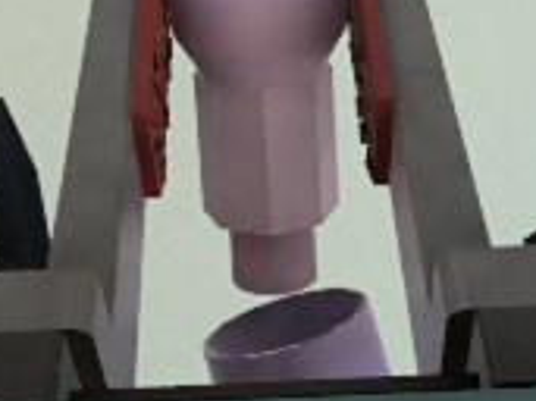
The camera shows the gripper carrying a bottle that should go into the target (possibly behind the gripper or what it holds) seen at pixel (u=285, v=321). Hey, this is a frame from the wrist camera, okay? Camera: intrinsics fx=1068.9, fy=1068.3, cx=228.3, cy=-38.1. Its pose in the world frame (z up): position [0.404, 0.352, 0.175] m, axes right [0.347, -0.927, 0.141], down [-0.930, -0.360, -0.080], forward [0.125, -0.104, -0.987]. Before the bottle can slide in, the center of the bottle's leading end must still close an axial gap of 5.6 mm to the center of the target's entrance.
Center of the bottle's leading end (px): (274, 275)
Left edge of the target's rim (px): (210, 345)
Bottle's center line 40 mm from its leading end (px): (259, 19)
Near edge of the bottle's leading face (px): (278, 295)
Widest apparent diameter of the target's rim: 154 px
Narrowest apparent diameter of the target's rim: 46 px
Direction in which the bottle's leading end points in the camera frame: [0.06, 0.98, 0.17]
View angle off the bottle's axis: 64 deg
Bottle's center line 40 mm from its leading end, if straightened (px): (199, 24)
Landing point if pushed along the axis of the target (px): (285, 311)
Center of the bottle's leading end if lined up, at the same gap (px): (274, 284)

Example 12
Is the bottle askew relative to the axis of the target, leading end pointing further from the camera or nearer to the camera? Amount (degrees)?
Further, 13 deg

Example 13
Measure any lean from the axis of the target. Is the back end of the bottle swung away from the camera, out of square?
No

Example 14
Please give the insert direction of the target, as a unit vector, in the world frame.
[-0.79, -0.61, 0.00]

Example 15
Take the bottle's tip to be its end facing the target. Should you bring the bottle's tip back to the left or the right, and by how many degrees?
The right, 12°

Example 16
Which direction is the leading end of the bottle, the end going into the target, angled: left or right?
left

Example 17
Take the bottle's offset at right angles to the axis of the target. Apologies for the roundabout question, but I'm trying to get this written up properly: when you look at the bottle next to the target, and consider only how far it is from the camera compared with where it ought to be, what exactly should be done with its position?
Move it closer to the camera

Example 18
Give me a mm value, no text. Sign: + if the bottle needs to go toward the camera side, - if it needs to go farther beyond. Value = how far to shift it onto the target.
5.0
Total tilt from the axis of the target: 18 deg
